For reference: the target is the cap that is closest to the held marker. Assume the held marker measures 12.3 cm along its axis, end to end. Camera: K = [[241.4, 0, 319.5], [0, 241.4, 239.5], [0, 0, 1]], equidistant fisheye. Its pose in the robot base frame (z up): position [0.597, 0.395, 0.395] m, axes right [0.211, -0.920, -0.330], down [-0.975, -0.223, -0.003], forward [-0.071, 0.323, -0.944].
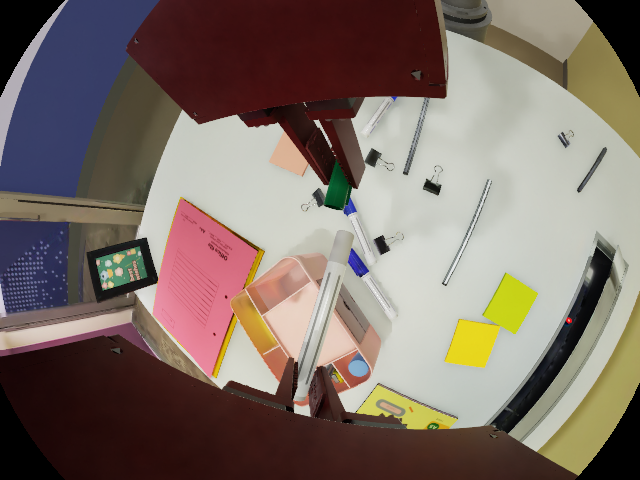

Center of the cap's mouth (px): [333, 207]
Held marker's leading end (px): [345, 233]
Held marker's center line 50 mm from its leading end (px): [326, 300]
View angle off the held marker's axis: 70.6°
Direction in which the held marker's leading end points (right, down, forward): [0.29, -0.92, 0.28]
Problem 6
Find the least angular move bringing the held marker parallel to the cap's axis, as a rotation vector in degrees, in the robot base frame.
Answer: [0, -15, -2]
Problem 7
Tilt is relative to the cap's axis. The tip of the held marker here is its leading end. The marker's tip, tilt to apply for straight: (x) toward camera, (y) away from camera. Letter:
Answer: x
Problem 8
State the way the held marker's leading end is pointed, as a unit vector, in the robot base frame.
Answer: [0.93, 0.03, -0.35]
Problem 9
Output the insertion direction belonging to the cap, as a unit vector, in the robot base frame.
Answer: [1.00, 0.00, -0.10]
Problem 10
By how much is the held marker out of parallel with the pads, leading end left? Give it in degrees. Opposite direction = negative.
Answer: 0.0
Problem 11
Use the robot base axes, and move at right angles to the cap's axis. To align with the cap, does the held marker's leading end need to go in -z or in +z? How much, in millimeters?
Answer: Can't tell exactly from this view: somewhere between 7.0 mm -z and 3.0 mm +z. I'd look again from closer, or from another side.
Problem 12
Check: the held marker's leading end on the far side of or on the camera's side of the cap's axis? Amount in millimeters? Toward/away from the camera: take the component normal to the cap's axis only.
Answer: Unclear from this view: somewhere between 15.0 mm to the camera's side and 4.0 mm to the far side. A closer look or another angle would help.
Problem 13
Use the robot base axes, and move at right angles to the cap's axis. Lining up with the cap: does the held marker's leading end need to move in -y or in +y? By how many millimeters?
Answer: +y, 14.4 mm
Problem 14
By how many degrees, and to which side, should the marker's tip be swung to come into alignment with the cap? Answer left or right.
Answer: 2.4 degrees, left
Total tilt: 15.3°
